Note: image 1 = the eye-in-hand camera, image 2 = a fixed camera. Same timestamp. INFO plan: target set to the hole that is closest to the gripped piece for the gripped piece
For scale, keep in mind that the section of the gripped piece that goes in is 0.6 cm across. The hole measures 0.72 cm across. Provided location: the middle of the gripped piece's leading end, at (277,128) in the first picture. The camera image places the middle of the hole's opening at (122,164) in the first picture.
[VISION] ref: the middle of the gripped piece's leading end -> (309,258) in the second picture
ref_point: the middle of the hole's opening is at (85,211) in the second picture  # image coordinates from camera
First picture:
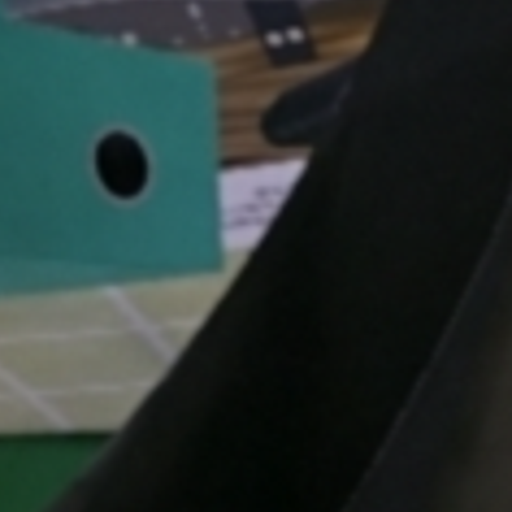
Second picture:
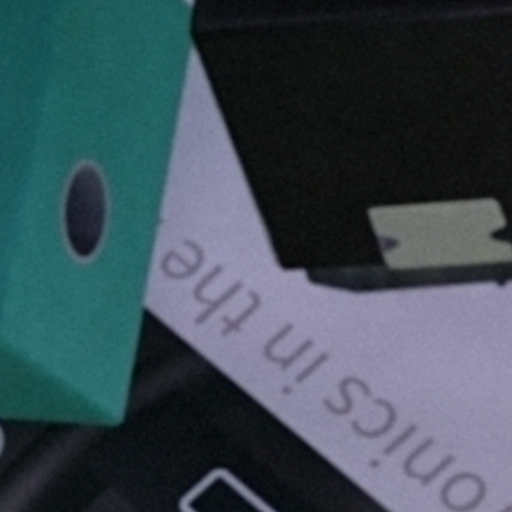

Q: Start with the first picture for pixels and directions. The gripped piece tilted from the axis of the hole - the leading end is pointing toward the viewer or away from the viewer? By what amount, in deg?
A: away, 7°

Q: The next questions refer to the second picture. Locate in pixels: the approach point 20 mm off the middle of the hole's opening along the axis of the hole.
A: (320,221)

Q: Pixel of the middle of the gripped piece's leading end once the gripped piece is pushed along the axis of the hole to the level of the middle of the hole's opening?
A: (84,247)

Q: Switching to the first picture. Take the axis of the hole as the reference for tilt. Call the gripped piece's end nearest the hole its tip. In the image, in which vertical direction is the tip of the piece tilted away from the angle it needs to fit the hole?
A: Down

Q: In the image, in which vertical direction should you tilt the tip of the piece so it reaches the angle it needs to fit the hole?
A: Up

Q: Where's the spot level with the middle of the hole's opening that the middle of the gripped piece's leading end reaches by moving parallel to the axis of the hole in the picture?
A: (142,158)

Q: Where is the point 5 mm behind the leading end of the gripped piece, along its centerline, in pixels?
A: (309,113)

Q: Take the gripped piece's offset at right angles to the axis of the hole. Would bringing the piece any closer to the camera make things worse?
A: No

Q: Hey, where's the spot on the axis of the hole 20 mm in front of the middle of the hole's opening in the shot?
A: (263,134)
